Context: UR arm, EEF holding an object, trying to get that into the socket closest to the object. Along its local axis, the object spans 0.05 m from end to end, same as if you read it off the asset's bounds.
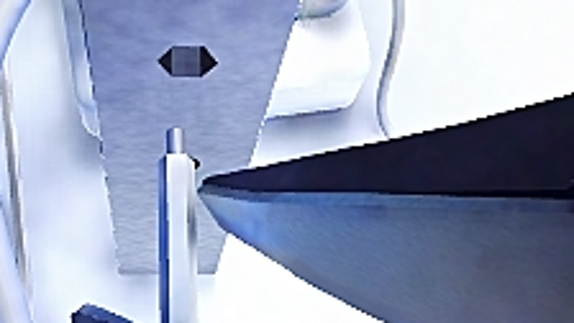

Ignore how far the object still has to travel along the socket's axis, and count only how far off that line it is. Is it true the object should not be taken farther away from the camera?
Yes

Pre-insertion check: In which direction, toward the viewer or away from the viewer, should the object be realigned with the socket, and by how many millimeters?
Toward the viewer, 1.8 mm

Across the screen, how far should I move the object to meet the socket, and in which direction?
2.1 mm to the right

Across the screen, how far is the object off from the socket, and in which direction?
2.1 mm to the left

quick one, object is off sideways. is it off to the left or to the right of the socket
to the left
